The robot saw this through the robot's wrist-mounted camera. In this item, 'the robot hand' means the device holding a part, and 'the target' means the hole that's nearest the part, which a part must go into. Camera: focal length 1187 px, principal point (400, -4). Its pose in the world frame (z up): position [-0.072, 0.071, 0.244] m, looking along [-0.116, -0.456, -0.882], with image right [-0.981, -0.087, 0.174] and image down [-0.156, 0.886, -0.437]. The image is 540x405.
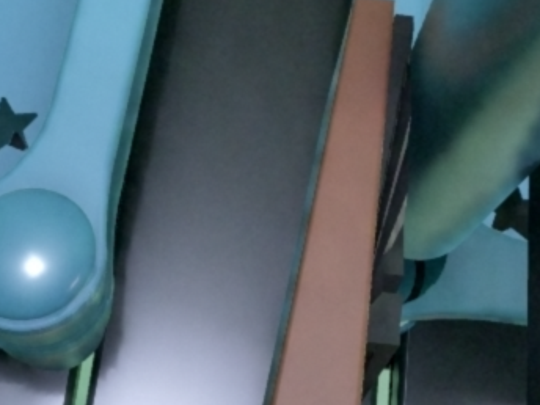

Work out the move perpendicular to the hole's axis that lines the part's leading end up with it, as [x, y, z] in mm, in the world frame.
[2.0, 2.7, 0.0]

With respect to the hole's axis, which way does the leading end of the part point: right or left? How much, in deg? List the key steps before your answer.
Leading end at (415, 200)
50 mm back along its center line: (500, 73)
If it were straight, that would be at (502, 66)
The difference has a component of 2.9 px left
At about 9.2 px/mm, that's 2.9 / 9.2 = 0.3 mm
Its upper end leans asin(0.3 / 50) = 0° that way
So: 0 degrees

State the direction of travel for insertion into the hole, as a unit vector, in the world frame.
[0.00, 0.00, -1.00]

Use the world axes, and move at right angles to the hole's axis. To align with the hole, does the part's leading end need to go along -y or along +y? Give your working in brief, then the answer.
Move right ≈ -2.2 mm, along [-1.00, -0.09, 0.00]
Move down in the image ≈ 2.5 mm, along [-0.09, 1.00, 0.00]
y: -2.2 × -0.09 + 2.5 × 1.0 = 2.7 mm
So: +y

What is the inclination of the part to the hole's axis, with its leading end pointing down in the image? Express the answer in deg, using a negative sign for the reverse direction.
-1

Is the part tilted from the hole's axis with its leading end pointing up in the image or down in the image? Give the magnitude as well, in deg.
Up, 1 degree

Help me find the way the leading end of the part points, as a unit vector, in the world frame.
[0.00, -0.02, -1.00]

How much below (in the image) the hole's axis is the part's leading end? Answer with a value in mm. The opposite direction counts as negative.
-2.5

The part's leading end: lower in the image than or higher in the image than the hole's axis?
Higher

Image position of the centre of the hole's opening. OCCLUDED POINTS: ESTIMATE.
(385, 240)

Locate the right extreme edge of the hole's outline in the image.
(447, 243)

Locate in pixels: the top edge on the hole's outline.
(385, 178)

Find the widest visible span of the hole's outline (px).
129 px

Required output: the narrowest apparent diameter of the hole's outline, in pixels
122 px

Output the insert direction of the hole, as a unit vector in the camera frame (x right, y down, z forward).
[-0.17, 0.44, 0.88]

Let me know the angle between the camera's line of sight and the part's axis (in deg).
19 degrees

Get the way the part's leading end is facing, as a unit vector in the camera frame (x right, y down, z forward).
[-0.17, 0.42, 0.89]

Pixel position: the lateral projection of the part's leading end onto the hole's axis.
(400, 217)

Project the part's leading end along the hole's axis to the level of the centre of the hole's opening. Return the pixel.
(399, 225)
